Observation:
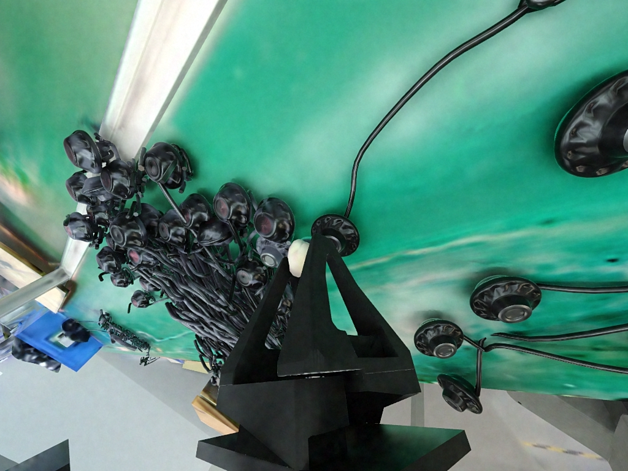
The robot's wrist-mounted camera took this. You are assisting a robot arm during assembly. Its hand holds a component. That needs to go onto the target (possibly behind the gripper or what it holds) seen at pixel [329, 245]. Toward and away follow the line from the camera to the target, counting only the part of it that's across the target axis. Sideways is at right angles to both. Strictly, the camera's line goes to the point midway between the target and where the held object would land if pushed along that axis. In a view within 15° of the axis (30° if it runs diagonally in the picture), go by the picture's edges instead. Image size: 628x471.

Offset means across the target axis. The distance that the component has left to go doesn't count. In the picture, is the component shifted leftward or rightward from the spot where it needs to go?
It's shifted leftward.

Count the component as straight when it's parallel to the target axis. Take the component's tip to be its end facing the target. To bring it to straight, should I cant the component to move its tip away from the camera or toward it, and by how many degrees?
Tip toward the camera, 5°

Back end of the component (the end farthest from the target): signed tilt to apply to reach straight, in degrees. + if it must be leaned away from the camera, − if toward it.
5°

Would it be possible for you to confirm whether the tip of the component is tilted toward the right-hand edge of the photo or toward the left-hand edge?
It is tilted toward the right-hand edge.

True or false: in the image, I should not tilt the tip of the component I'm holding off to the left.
False
